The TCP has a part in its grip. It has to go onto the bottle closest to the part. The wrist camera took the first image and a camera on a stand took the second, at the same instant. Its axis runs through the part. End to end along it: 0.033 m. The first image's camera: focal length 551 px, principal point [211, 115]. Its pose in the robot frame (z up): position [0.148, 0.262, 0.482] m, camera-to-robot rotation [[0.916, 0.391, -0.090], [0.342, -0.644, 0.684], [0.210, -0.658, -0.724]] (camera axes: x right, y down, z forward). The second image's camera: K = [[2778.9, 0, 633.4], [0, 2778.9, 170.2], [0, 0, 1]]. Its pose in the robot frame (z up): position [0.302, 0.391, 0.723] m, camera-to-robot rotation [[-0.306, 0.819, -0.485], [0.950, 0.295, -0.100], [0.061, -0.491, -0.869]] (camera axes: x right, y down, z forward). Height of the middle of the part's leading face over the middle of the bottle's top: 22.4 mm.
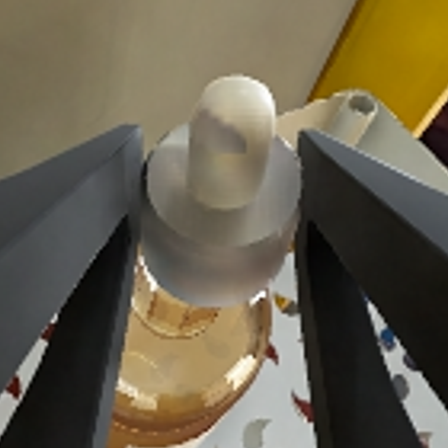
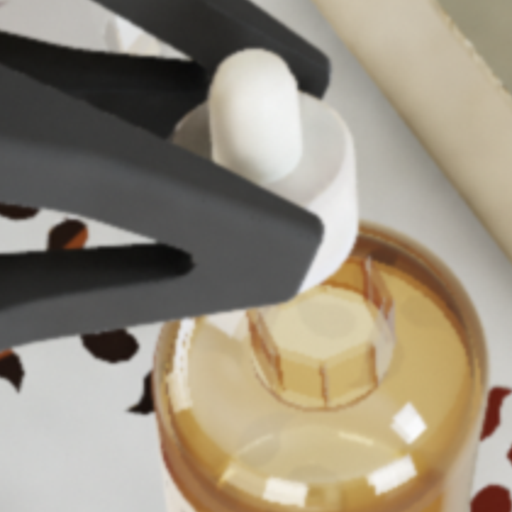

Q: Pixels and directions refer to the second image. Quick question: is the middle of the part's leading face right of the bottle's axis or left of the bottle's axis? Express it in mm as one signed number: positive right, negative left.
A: -6.4
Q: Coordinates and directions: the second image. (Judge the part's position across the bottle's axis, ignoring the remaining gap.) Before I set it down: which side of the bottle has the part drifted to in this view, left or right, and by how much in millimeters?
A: Left, 6.4 millimeters
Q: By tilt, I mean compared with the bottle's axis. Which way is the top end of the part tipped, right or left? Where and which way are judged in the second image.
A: It's tipped left.
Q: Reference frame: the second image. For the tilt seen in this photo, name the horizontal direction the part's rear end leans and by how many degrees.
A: Left, 2°
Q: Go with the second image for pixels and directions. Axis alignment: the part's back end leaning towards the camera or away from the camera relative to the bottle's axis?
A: away
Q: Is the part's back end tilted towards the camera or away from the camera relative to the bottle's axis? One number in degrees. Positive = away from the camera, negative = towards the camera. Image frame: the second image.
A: 11
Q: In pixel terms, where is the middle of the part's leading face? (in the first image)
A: [214, 234]
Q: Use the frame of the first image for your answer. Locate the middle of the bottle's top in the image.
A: [190, 261]
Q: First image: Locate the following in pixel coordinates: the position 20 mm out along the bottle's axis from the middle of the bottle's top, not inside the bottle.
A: [211, 208]
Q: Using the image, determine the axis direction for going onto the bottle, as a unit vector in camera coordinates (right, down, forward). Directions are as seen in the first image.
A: [-0.21, 0.66, 0.72]
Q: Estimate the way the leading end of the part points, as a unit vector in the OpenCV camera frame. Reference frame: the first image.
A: [-0.02, 0.64, 0.77]
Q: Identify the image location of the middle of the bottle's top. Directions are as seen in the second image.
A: [320, 304]
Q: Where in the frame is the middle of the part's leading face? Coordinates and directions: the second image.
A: [264, 227]
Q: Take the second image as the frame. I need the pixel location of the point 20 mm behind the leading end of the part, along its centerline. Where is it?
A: [248, 125]
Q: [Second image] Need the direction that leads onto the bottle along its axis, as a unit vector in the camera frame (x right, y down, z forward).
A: [-0.06, 0.49, 0.87]
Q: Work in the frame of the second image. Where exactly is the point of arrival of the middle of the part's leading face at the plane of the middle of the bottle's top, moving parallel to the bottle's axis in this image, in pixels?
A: [273, 304]
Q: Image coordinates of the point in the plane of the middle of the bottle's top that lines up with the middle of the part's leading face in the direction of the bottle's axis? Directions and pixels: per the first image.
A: [189, 292]
